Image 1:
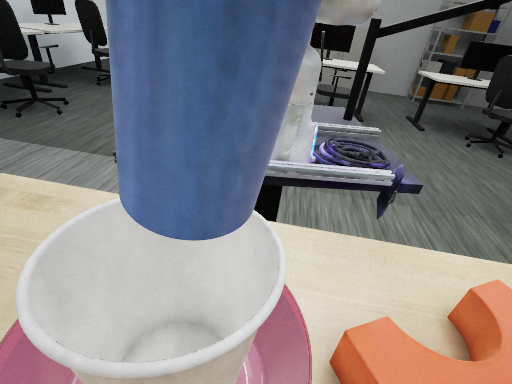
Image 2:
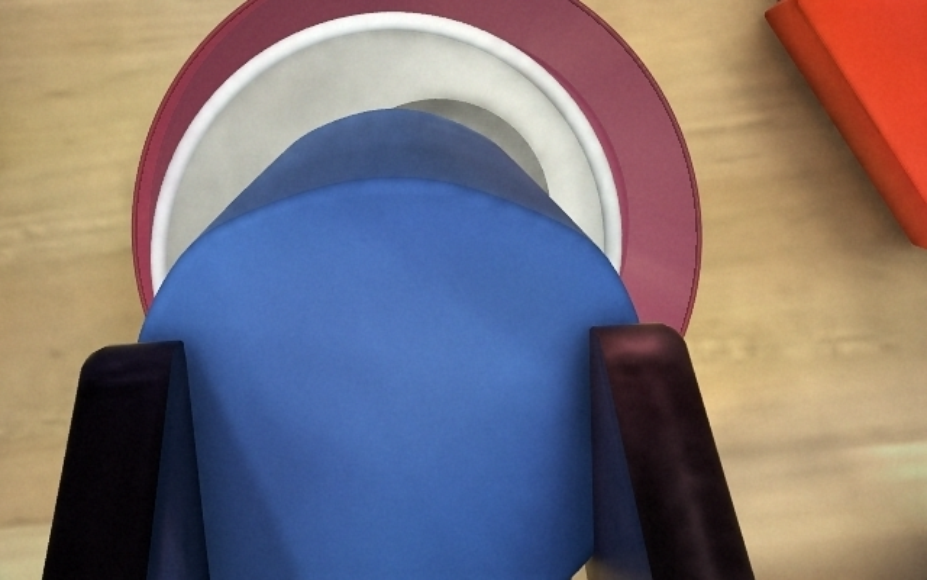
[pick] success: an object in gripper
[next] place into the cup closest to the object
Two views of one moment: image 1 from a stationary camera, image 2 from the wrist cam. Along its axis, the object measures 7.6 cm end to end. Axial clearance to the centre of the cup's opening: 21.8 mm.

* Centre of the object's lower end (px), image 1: (191, 191)
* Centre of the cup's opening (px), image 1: (168, 249)
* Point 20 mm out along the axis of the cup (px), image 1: (165, 200)
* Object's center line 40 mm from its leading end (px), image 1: (213, 55)
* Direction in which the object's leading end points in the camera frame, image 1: [-0.26, 0.75, 0.61]
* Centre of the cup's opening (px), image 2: (379, 256)
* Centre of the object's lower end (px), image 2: (395, 239)
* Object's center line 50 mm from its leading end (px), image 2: (405, 333)
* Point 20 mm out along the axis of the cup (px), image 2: (358, 272)
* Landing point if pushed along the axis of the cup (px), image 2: (414, 225)
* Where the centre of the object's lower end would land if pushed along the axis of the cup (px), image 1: (191, 244)
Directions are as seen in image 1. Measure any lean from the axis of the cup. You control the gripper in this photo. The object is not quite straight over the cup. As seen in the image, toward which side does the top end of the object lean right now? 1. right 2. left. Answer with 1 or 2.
1
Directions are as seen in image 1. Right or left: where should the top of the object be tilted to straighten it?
left
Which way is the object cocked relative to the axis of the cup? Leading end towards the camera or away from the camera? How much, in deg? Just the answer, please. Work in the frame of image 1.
Away, 9 degrees
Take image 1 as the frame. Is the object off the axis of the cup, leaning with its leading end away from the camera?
Yes
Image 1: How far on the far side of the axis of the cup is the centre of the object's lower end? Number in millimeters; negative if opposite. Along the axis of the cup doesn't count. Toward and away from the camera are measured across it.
2
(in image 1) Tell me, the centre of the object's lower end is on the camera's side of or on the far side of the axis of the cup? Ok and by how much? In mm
Far side, 2 mm
